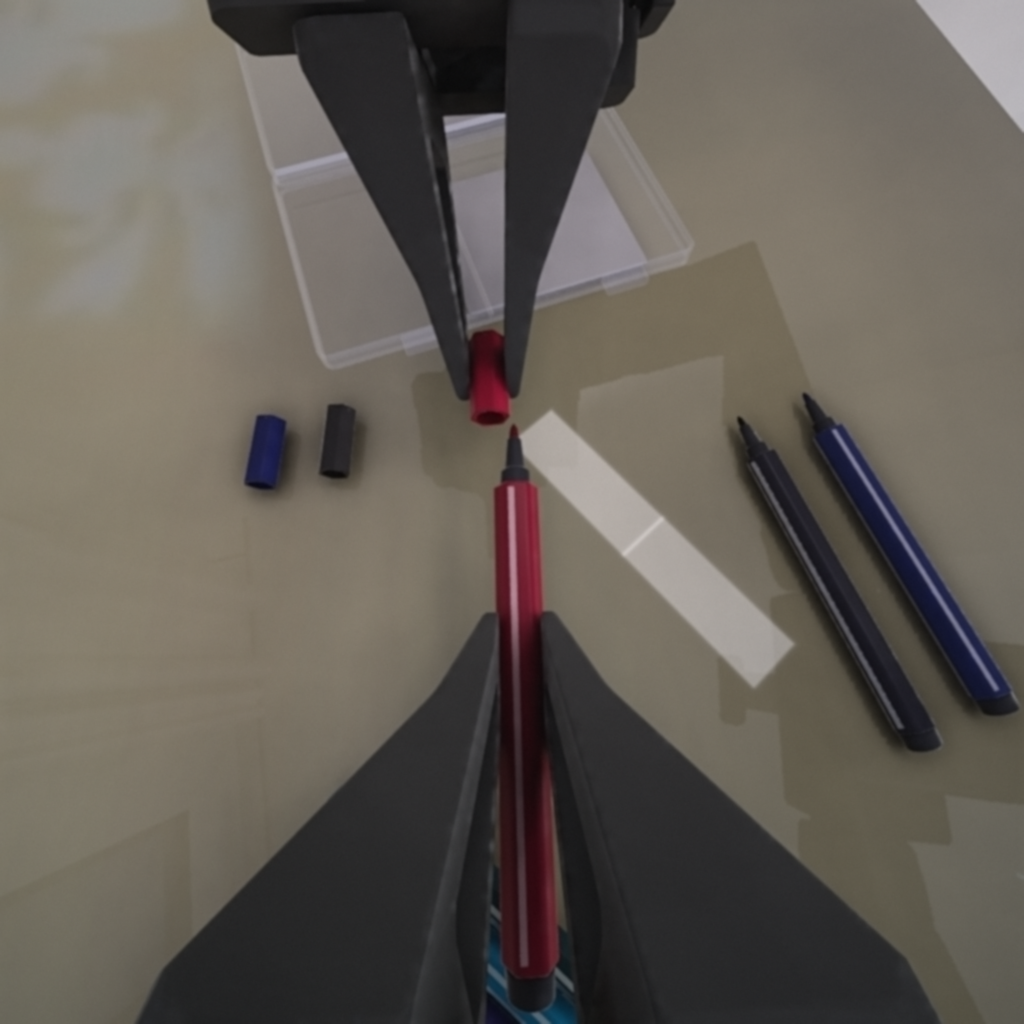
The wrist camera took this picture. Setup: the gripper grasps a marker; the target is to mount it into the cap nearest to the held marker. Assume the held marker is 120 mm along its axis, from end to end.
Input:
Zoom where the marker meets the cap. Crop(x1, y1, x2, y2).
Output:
crop(420, 340, 630, 550)
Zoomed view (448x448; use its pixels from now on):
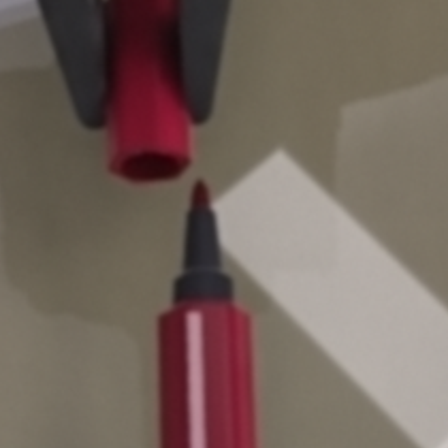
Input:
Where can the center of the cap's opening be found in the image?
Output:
(149, 166)
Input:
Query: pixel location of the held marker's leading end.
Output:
(199, 178)
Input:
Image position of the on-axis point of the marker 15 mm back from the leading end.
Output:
(203, 294)
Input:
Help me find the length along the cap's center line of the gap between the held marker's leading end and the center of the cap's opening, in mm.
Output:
7.6
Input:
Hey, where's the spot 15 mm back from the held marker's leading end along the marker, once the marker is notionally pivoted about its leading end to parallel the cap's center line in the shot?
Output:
(206, 294)
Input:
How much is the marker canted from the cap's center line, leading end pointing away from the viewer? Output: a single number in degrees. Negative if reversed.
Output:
0
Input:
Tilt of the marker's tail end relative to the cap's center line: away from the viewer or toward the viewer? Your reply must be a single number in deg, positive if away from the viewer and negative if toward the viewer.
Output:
0
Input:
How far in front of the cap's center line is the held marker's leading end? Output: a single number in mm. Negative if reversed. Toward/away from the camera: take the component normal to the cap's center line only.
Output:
11.2
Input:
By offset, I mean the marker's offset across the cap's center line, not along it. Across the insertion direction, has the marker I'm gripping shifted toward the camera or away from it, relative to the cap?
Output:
It has shifted toward the camera.
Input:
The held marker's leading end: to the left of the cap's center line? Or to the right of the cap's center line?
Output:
Right
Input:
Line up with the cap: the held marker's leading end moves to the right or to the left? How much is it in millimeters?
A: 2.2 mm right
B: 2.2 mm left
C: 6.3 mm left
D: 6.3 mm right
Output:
C
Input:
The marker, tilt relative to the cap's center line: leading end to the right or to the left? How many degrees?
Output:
1° right
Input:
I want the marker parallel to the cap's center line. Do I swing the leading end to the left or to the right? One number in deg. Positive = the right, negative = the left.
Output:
-1
